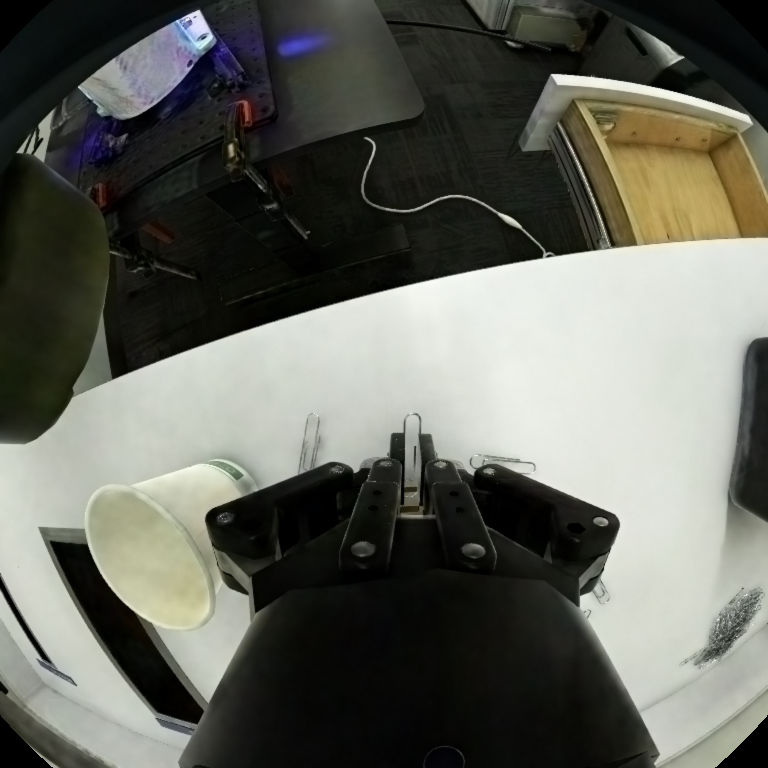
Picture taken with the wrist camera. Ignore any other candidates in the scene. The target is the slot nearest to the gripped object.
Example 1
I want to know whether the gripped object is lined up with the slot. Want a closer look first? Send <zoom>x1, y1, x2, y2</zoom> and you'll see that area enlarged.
<zoom>370, 430, 480, 540</zoom>
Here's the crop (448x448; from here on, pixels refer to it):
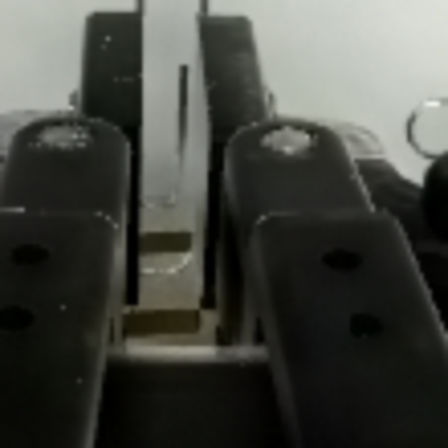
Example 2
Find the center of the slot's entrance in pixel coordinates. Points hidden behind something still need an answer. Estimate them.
(146, 323)
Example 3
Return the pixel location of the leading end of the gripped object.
(160, 278)
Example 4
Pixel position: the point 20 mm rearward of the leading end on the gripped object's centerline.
(164, 145)
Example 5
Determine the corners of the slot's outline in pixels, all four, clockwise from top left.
(90, 313), (201, 307), (203, 333), (90, 339)
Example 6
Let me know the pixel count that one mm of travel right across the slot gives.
7.4
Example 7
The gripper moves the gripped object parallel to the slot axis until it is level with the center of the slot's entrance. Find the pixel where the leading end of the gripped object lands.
(163, 320)
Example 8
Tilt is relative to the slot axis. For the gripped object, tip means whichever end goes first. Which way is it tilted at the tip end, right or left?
left
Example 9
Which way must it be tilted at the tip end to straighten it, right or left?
right
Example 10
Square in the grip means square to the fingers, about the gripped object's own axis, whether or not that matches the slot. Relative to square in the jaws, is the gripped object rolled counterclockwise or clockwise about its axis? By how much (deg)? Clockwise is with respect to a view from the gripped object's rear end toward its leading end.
11° counterclockwise
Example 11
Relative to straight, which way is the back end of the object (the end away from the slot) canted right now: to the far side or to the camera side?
Far side
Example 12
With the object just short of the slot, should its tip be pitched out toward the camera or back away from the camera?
Back away from the camera
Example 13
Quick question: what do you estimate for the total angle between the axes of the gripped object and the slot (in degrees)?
8
